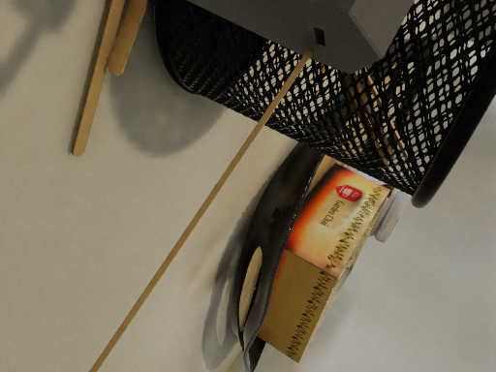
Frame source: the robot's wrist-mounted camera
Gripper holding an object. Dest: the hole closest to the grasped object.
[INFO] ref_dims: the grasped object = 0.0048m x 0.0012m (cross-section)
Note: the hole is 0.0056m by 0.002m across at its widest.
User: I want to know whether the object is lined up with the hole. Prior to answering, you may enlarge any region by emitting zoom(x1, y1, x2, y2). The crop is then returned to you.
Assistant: zoom(210, 0, 400, 190)
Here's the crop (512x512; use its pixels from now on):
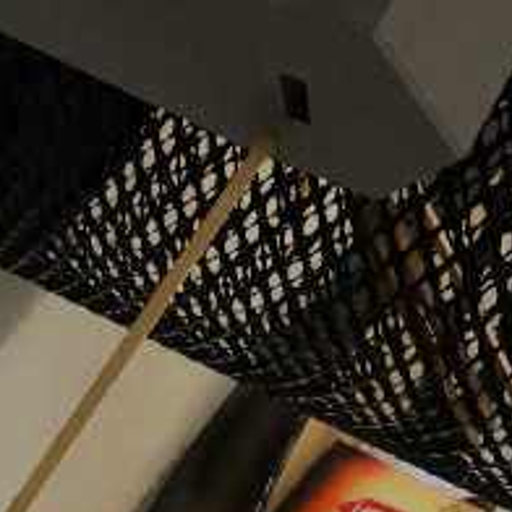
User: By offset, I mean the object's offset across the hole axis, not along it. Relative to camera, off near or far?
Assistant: Far
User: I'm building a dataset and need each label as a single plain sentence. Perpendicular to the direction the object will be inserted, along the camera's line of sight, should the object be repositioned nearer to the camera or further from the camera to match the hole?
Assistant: It should be repositioned nearer to the camera.
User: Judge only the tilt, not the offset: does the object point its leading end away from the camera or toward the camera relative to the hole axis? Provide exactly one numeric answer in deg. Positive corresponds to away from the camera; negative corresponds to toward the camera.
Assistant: -1
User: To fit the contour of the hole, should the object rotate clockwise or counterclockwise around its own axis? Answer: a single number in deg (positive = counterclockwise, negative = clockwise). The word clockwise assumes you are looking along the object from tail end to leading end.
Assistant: +21
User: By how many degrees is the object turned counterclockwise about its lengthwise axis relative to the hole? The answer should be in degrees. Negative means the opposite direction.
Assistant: -21
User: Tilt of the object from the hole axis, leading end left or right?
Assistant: Right
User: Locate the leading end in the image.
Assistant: (277,127)
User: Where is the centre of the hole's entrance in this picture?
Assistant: (295,99)
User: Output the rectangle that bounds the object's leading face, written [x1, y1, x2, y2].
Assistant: [264, 111, 291, 142]
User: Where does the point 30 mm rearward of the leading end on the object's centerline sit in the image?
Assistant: (49,463)
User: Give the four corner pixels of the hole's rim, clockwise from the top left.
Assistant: (278,71), (305,81), (311,125), (286,116)
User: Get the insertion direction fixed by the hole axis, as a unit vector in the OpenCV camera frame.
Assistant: [0.49, -0.87, 0.07]
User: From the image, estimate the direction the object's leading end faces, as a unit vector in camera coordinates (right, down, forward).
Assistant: [0.56, -0.83, 0.06]
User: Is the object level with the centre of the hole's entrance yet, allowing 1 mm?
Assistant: Yes
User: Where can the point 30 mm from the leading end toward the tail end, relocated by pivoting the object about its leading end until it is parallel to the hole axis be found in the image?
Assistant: (78,481)
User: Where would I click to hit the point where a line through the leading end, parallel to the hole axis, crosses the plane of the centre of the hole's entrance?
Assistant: (278,125)
